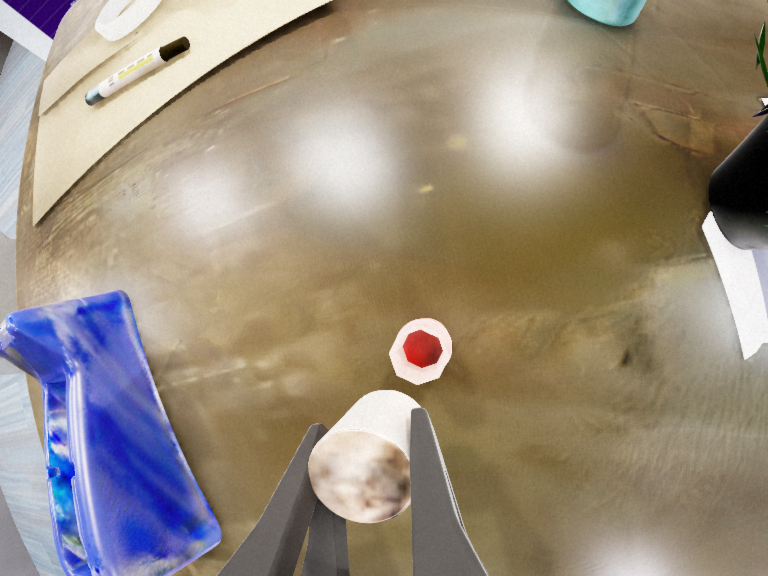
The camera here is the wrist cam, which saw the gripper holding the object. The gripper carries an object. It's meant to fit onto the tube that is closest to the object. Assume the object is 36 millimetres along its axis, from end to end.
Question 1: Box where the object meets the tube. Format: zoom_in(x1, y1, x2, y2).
zoom_in(240, 260, 540, 560)
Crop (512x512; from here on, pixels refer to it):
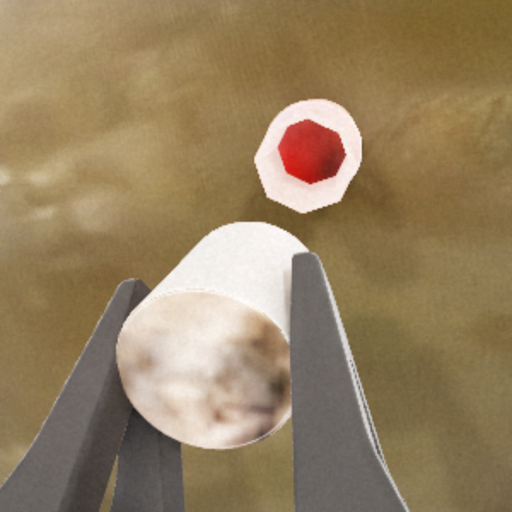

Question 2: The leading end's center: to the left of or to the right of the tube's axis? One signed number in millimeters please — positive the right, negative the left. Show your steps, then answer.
Leading end at (252, 286), tube at (305, 162)
Gap along the axis ≈ 12.9 mm
Pushed straight on, it lands at (261, 268)
Its miss has a component of 43.9 px to the left
Scale that way ≈ 4.91 px/mm
Offset = 43.9 / 4.91 = 8.9 mm
So: -8.9

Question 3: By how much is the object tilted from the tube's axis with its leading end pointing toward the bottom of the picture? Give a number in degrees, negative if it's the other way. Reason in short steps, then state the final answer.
Leading end at (252, 286)
30 mm back along its center line: (214, 357)
If it were straight, that would be at (223, 347)
The difference has a component of 10.9 px toward the bottom of the picture
At about 6.25 px/mm, that's 10.9 / 6.25 = 1.7 mm
Its rear end leans asin(1.7 / 30) = 3° that way, so its leading end points toward the top of the picture
So: -3

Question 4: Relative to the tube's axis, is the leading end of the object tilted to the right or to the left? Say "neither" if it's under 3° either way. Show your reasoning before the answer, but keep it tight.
Leading end at (252, 286)
30 mm back along its center line: (214, 357)
If it were straight, that would be at (223, 347)
The difference has a component of 9.1 px to the left
At about 6.97 px/mm, that's 9.1 / 6.97 = 1.3 mm
Its rear end leans asin(1.3 / 30) = 2° that way, so its leading end points to the right
So: neither

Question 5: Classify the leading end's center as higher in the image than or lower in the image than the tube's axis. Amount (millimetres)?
22.4 mm lower

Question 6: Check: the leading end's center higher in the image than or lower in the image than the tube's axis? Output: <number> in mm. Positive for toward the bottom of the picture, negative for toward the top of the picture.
22.4

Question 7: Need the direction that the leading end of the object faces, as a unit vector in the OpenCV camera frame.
[0.19, 0.02, 0.98]

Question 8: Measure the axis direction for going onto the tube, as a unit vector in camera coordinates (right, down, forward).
[0.15, 0.08, 0.99]

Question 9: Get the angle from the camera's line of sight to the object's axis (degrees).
23

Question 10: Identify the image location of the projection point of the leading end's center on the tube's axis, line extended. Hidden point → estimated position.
(301, 169)

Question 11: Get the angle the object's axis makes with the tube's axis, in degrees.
4
